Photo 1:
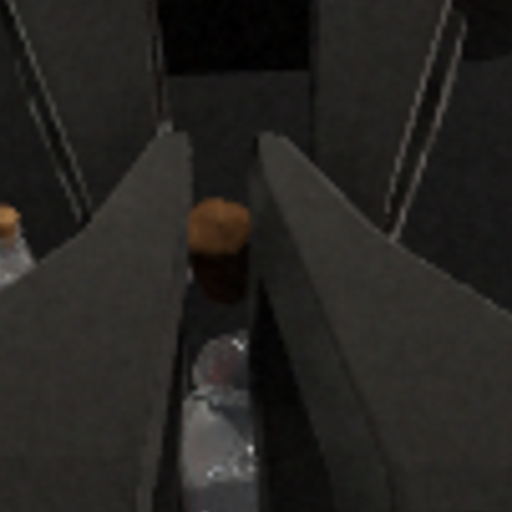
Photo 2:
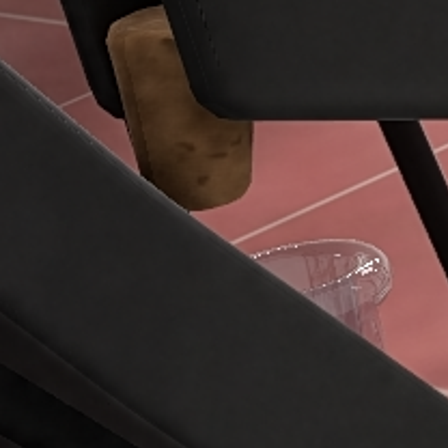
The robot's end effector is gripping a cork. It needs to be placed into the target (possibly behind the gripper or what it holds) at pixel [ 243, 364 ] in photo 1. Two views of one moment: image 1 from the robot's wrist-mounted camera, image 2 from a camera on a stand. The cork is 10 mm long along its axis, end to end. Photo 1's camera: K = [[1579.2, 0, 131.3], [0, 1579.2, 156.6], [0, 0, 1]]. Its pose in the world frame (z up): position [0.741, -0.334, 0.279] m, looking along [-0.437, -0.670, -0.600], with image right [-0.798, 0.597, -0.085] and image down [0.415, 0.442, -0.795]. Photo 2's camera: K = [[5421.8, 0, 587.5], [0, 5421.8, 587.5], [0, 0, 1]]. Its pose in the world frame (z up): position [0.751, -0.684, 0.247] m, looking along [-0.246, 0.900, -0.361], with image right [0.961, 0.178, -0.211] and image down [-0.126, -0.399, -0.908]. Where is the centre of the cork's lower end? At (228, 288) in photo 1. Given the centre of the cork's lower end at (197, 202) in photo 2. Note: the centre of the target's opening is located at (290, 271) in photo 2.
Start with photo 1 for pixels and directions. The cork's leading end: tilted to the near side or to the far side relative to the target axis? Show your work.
Leading end at (228, 288)
10 mm back along its center line: (214, 224)
If it were straight, that would be at (223, 213)
The difference has a component of 9.6 px to the near side
At about 6.4 px/mm, that's 9.6 / 6.4 = 1.5 mm
Its tail end leans asin(1.5 / 10) = 9° that way, so its leading end points to the far side
=> far side
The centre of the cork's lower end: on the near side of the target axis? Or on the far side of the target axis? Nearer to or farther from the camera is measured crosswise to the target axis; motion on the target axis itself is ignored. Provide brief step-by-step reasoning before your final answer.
Photo 1: leading end at (228, 288), target at (243, 364)
Photo 2: leading end at (197, 202), target at (290, 271)
Let g be the gap along the axis, d the offset away from photo 1's camera, and s the offset to the right in photo 1
s ≈ -1.0 mm
In photo 1 it looks 7.9 mm out along the axis: 0.71 g + 0.7 d = 7.9
In photo 2 it looks 4.5 mm out along the axis: 0.96 g - 0.17 d + 0.24 s = 4.5
Solving: g = 5.9 mm, d = 5.3 mm
=> far side
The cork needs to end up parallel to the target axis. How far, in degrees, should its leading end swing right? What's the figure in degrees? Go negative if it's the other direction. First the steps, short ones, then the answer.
Leading end at (228, 288)
10 mm back along its center line: (214, 224)
If it were straight, that would be at (223, 213)
The difference has a component of 9.6 px left
At about 10.08 px/mm, that's 9.6 / 10.08 = 1.0 mm
Its tail end leans asin(1.0 / 10) = 6° that way, so its leading end points right
=> -6
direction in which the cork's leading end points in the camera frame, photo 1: [0.18, 0.69, 0.70]
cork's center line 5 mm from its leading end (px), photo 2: (191, 107)
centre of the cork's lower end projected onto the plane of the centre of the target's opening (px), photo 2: (225, 310)
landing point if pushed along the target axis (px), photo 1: (231, 330)
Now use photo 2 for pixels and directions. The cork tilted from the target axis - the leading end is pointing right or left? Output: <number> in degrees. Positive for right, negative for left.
-10
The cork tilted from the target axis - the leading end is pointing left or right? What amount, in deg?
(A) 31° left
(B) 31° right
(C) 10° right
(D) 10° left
D
